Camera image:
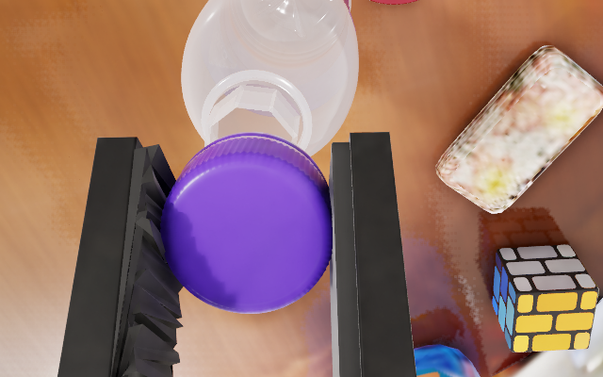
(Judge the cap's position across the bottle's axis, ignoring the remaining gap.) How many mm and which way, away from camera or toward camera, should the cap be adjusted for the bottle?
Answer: 5.3 mm away from the camera.
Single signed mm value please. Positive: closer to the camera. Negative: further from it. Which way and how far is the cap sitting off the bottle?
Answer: 5.3
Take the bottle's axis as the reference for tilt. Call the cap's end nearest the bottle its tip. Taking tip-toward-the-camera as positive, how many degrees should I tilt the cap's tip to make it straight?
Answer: 9.7 degrees
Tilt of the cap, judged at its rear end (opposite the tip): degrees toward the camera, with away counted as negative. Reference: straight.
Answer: 9.7°
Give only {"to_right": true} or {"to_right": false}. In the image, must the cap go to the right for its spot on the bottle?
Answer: {"to_right": false}
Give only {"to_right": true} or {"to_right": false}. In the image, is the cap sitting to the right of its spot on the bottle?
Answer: {"to_right": true}
